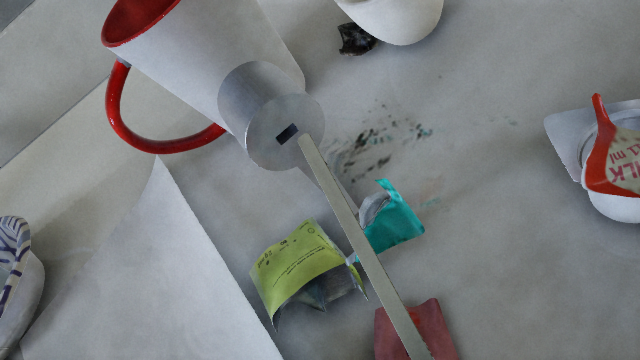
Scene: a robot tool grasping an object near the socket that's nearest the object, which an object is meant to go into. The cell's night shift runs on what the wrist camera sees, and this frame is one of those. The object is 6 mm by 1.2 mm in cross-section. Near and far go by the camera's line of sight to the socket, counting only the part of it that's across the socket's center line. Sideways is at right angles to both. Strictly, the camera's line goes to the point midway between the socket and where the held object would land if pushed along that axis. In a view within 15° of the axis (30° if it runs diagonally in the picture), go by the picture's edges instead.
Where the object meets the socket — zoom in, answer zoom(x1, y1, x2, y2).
zoom(250, 100, 350, 200)
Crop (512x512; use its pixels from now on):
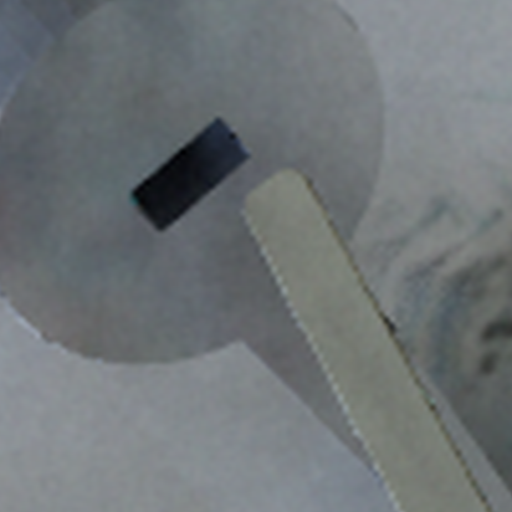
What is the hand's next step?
Swing the object's back end 11° right and 12° to the near side, pivoting on its leading end. Turn it 3° clockwise, as seen from its back end. Move the object 4 mm left and 4 mm to the near side. Then push it straight in.
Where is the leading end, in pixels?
(268, 182)
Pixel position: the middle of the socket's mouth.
(189, 175)
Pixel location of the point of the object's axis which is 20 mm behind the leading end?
(364, 361)
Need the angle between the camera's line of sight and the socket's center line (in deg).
37
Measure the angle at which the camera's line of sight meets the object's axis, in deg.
51
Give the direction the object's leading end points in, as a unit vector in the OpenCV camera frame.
[-0.39, -0.74, 0.55]
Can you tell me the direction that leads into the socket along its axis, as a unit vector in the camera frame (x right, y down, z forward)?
[-0.46, -0.53, 0.72]
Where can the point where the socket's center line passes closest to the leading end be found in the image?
(203, 190)
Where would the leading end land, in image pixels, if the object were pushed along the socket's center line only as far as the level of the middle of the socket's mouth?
(254, 167)
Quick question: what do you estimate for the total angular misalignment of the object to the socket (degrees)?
16
